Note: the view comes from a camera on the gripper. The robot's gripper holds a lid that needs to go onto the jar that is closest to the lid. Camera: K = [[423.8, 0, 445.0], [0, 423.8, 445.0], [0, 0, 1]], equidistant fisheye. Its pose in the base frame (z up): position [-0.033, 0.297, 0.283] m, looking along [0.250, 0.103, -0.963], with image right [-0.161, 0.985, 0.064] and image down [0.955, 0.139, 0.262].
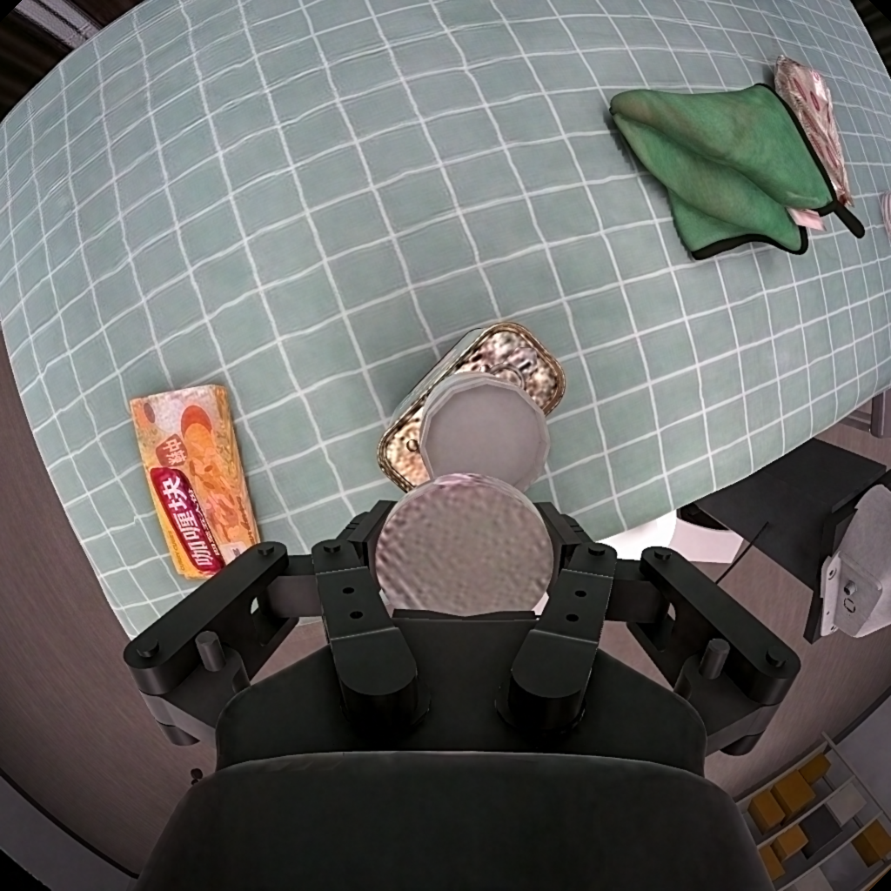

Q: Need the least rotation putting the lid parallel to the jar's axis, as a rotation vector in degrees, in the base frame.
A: [-6, 0, 0]

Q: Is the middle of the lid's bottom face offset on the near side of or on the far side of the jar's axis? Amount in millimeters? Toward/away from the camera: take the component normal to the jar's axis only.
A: 22 mm to the far side

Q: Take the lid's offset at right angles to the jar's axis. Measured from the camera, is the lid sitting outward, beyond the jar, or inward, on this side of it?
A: Outward

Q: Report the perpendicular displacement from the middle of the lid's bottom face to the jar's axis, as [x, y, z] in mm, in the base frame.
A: [-28.9, 6.5, 0.0]

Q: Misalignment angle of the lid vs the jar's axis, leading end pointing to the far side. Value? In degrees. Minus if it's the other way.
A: 2.6

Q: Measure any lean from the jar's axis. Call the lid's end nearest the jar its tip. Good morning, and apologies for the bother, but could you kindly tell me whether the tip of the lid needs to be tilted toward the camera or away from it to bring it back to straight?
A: Toward

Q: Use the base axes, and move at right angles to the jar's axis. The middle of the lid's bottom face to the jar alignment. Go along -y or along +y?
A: +y

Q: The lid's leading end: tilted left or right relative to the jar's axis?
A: right

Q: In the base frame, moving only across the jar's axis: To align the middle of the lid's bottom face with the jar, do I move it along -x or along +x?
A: -x

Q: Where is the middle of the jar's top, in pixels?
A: (487, 446)

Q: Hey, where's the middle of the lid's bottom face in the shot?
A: (464, 552)

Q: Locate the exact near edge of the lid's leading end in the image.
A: (435, 477)

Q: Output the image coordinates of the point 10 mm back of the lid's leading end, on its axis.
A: (464, 568)

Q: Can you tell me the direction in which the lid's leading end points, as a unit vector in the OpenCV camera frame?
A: [0.04, -0.25, 0.97]

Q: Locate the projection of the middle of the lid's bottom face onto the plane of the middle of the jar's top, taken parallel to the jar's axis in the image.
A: (456, 515)
